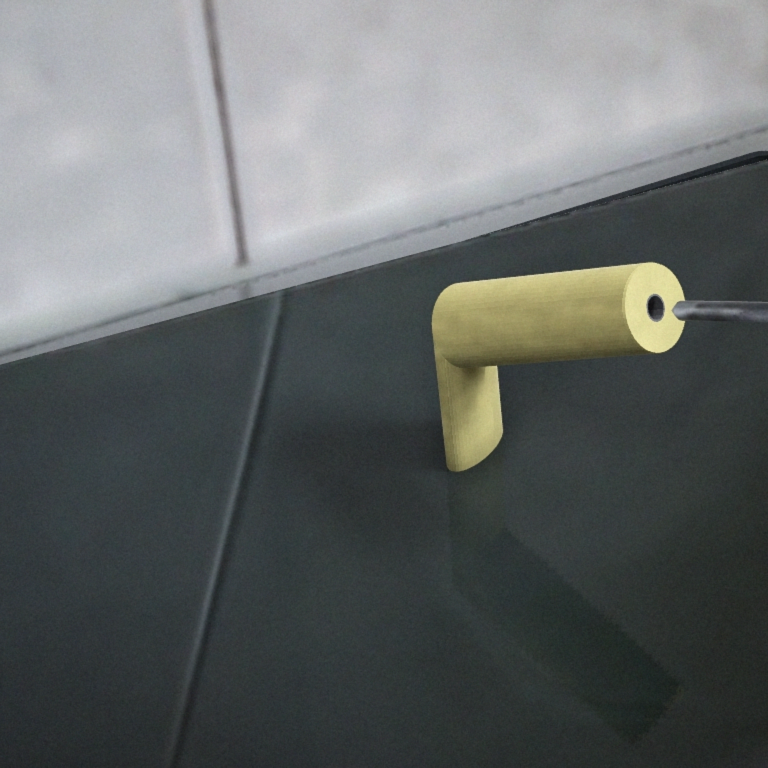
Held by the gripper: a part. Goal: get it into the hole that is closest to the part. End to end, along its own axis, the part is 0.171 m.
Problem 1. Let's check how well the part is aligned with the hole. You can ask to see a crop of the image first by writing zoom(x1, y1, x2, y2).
zoom(518, 200, 768, 450)
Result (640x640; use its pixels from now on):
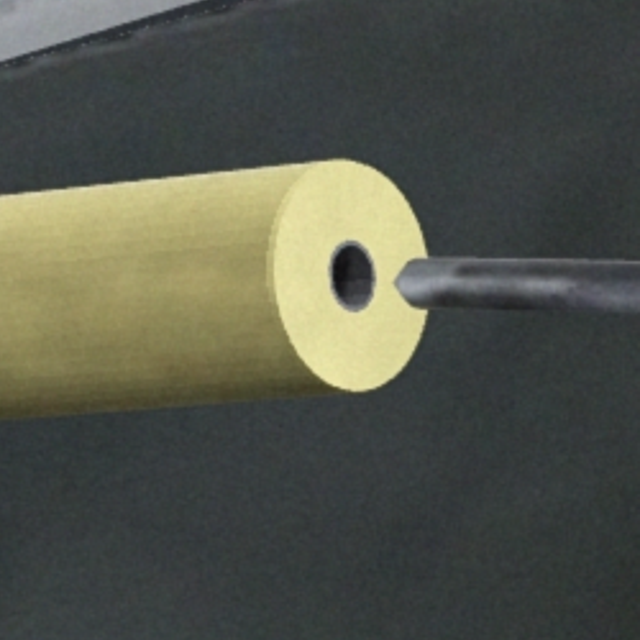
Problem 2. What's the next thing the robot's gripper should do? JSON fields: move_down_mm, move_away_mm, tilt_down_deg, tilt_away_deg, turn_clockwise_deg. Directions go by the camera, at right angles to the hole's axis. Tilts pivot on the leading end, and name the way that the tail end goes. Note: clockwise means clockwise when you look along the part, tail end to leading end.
{"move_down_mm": -0.8, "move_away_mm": 7.4, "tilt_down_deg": -4, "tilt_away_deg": 9, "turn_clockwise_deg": 0}
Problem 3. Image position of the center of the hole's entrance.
[352, 276]
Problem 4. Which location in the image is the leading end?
[392, 282]
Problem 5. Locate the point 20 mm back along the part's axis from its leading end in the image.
[570, 283]
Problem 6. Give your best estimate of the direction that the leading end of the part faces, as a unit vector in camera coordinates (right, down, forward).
[-0.56, -0.02, 0.83]
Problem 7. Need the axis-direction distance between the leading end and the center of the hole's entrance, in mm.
10.6 mm
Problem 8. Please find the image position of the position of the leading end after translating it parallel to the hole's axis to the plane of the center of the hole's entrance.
[287, 292]
